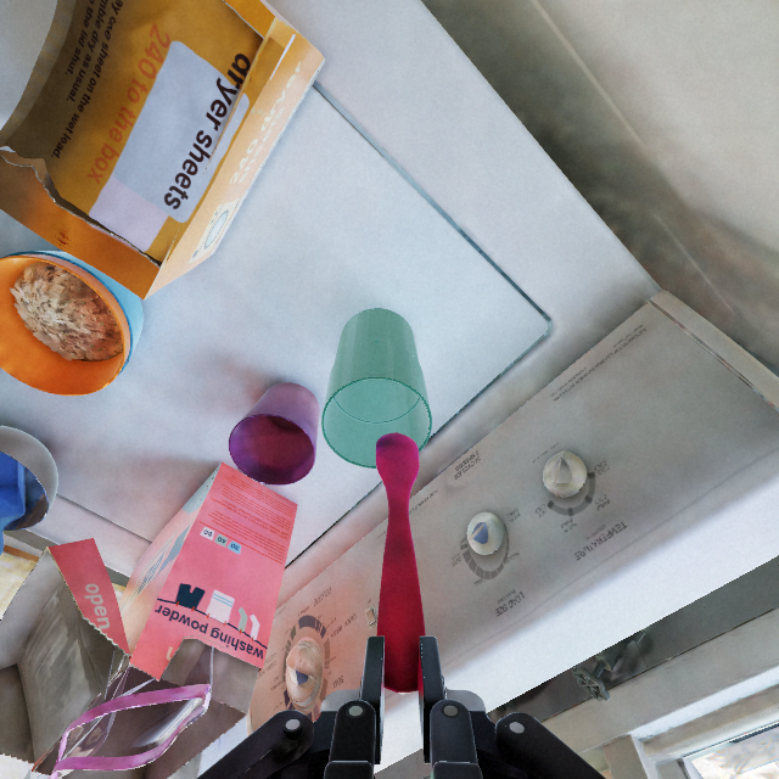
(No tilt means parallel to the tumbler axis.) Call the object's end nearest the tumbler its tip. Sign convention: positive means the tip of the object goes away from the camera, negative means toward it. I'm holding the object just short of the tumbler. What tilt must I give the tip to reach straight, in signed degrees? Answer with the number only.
-2
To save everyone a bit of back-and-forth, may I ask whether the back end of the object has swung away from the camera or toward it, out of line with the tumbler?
Toward
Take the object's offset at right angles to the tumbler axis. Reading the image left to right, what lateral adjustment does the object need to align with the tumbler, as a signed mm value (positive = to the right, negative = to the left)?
-13.7 mm
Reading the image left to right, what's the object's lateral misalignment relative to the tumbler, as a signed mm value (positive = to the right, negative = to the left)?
+13.7 mm
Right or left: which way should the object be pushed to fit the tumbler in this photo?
It should be pushed to the left.
